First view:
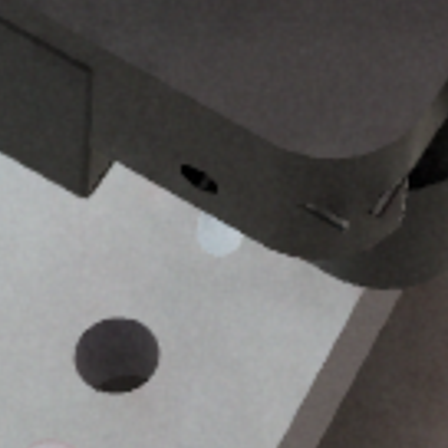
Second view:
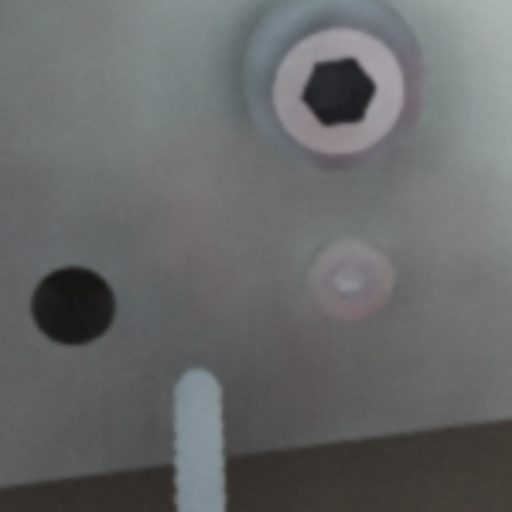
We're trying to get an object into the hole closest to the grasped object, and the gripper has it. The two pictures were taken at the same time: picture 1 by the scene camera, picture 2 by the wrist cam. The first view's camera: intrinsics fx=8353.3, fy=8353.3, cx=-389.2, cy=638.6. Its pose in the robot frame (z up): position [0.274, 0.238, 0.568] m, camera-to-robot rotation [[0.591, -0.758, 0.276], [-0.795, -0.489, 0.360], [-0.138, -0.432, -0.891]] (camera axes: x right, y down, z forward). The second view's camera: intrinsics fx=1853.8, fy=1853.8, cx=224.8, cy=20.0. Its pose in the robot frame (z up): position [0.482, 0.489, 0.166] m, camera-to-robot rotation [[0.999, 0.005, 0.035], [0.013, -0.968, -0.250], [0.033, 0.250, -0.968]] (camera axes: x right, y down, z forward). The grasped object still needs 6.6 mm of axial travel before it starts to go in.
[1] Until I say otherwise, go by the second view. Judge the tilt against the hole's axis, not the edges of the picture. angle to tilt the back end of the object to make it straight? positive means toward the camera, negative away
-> +11°
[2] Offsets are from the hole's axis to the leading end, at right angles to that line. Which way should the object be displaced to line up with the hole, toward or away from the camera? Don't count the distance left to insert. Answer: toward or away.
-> toward
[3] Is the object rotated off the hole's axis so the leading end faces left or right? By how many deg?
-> 0 deg
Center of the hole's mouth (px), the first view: [116, 355]
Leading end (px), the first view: [218, 238]
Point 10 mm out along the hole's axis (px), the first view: [104, 289]
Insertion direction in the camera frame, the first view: [0.14, 0.43, 0.89]
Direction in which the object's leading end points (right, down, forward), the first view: [-0.02, 0.33, 0.94]
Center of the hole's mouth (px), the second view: [73, 306]
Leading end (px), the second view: [197, 384]
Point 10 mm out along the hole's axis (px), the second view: [66, 364]
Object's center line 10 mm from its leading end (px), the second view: [200, 478]
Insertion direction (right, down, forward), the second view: [-0.03, -0.25, 0.97]
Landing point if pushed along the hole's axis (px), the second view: [195, 345]
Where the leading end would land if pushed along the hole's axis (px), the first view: [224, 282]
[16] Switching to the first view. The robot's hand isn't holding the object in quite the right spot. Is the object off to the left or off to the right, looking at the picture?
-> It's off to the right.
